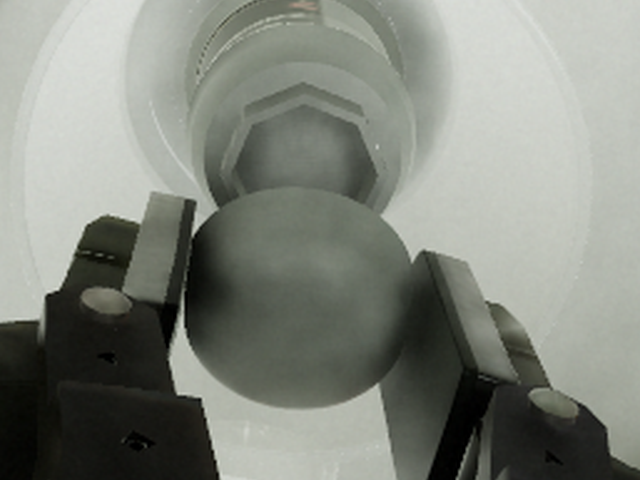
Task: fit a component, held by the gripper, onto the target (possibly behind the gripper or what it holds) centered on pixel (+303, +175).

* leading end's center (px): [297, 280]
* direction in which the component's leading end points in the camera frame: [0.10, -0.57, 0.82]
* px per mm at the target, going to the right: 6.7
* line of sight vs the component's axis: 40 deg
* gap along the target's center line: 22 mm
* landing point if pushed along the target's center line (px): [293, 227]
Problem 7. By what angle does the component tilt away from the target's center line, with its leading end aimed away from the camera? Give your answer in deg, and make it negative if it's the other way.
-18
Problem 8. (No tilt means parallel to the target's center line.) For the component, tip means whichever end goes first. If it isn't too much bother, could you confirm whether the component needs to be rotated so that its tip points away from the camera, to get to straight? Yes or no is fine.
Yes
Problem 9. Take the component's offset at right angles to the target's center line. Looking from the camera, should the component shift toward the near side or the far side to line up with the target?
Near side
